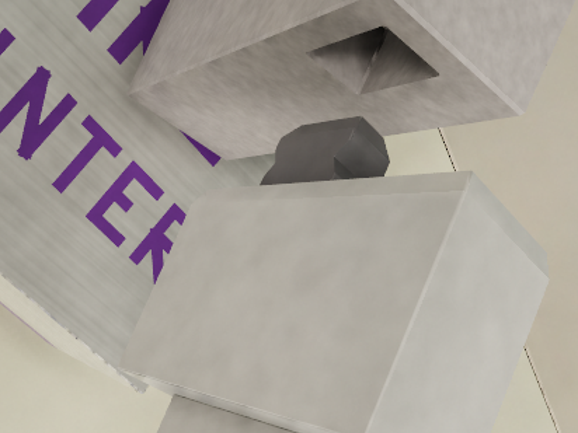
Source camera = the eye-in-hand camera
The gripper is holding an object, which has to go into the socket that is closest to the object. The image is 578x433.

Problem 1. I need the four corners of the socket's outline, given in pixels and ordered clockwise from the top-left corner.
(304, 52), (384, 25), (441, 75), (357, 95)
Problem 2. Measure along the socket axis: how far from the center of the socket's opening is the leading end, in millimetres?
7 mm
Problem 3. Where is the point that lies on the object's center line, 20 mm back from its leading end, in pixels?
(284, 263)
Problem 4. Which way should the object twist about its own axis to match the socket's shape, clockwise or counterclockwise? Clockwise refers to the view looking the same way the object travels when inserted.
Counterclockwise
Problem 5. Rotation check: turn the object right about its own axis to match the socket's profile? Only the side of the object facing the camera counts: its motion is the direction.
No
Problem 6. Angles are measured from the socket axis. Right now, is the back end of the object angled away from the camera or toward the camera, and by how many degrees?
Toward the camera, 5 degrees
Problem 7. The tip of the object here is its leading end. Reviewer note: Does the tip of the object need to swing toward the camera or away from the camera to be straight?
The tip needs to swing 5° toward the camera.
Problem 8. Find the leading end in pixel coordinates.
(342, 130)
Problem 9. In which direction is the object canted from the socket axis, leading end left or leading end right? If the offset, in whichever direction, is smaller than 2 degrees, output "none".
none
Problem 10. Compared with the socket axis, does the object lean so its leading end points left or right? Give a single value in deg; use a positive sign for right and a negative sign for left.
-1
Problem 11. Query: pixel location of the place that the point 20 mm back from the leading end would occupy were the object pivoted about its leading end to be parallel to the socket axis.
(280, 265)
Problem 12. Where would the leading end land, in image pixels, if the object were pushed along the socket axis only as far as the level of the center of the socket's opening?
(363, 84)
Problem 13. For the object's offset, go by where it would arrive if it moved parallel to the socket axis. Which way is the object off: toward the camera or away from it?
Away from the camera, 6 mm.
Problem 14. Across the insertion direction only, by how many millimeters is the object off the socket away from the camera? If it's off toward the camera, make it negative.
+6 mm
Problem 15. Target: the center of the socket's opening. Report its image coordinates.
(369, 63)
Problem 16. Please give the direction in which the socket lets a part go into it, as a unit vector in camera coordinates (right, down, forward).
[0.42, -0.91, 0.03]
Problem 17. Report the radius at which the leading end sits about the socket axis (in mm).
6
